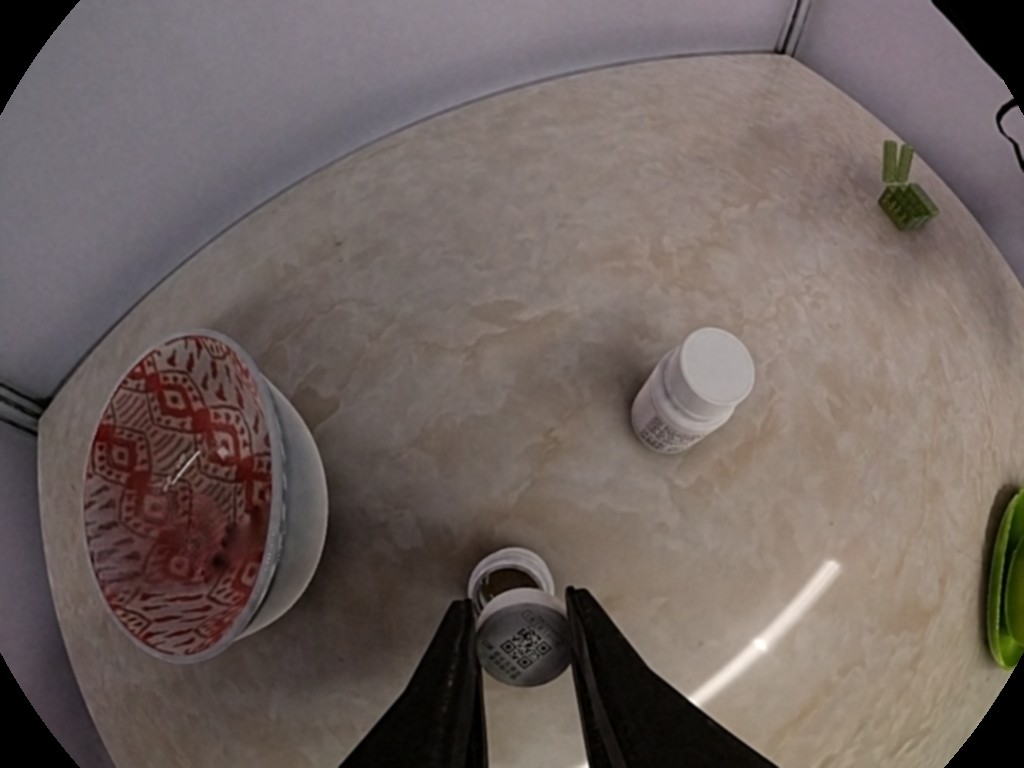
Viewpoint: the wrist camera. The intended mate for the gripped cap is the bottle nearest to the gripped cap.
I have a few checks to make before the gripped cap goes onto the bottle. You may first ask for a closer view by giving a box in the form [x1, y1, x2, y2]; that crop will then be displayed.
[390, 538, 620, 768]
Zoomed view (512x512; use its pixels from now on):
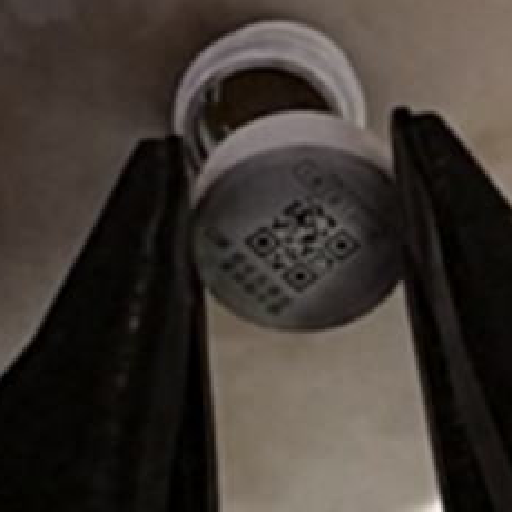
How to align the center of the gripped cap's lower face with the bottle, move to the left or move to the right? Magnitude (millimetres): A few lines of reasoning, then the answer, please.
Leading end at (300, 207), bottle at (263, 136)
Gap along the axis ≈ 9.4 mm
Pushed straight on, it lands at (301, 191)
Its miss has a component of 38.6 px to the right
Scale that way ≈ 7.53 px/mm
Offset = 38.6 / 7.53 = 5.1 mm
So: 5.1 mm left
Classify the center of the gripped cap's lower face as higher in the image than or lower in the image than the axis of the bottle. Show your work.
Leading end at (300, 207), bottle at (263, 136)
Gap along the axis ≈ 9.4 mm
Pushed straight on, it lands at (301, 191)
Its miss has a component of 54.6 px toward the bottom of the picture
Scale that way ≈ 7.0 px/mm
Offset = 54.6 / 7.0 = 7.8 mm
So: Lower
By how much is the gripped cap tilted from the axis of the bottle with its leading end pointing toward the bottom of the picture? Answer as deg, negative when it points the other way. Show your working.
Leading end at (300, 207)
10 mm back along its center line: (302, 239)
If it were straight, that would be at (298, 226)
The difference has a component of 12.8 px toward the bottom of the picture
At about 8.03 px/mm, that's 12.8 / 8.03 = 1.6 mm
Its back end leans asin(1.6 / 10) = 9° that way, so its leading end points toward the top of the picture
So: -9
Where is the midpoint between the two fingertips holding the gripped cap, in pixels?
(294, 167)
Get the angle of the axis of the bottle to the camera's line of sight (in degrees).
10
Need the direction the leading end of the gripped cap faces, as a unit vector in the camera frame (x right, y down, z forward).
[0.01, 0.22, 0.98]
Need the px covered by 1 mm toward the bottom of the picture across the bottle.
7.1
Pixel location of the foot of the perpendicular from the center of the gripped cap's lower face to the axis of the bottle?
(258, 148)
